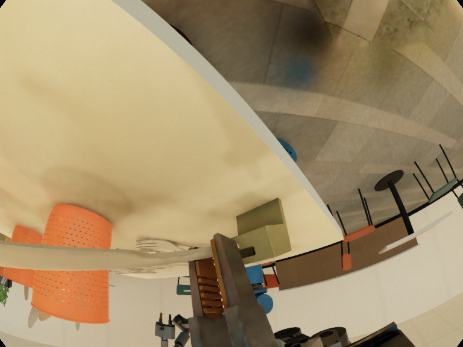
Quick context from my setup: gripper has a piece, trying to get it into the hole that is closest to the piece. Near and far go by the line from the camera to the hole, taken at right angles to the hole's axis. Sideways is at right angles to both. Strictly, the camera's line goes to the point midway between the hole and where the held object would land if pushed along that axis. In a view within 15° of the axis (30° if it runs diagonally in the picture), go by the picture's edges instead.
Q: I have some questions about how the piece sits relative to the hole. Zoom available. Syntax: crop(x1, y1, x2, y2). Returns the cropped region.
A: crop(180, 190, 280, 290)
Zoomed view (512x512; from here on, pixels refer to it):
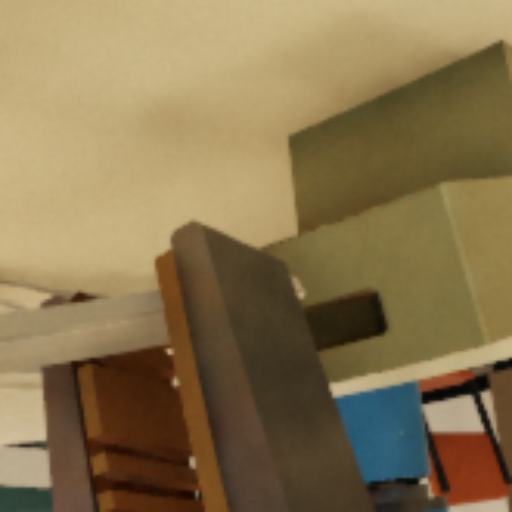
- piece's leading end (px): (293, 292)
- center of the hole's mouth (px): (341, 320)
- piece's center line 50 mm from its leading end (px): (52, 336)
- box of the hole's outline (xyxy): [295, 285, 389, 354]
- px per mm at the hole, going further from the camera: 5.7
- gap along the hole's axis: 9 mm
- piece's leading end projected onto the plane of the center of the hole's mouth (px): (333, 286)
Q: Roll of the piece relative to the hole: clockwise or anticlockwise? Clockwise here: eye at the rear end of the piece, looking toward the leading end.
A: anticlockwise
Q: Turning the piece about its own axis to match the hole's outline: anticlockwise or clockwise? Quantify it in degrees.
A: clockwise, 18.2°
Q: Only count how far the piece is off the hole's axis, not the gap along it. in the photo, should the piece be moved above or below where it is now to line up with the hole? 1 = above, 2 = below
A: 2
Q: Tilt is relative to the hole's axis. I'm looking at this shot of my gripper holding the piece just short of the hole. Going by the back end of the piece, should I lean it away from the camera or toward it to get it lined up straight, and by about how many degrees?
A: Away from the camera, 11.5°
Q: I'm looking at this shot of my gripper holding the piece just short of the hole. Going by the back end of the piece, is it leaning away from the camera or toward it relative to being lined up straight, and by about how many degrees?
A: Toward the camera, 11.5°
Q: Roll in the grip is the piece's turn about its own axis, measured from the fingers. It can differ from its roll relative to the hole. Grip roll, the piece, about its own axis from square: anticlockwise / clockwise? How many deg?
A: anticlockwise, 8.0°
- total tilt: 11.5°
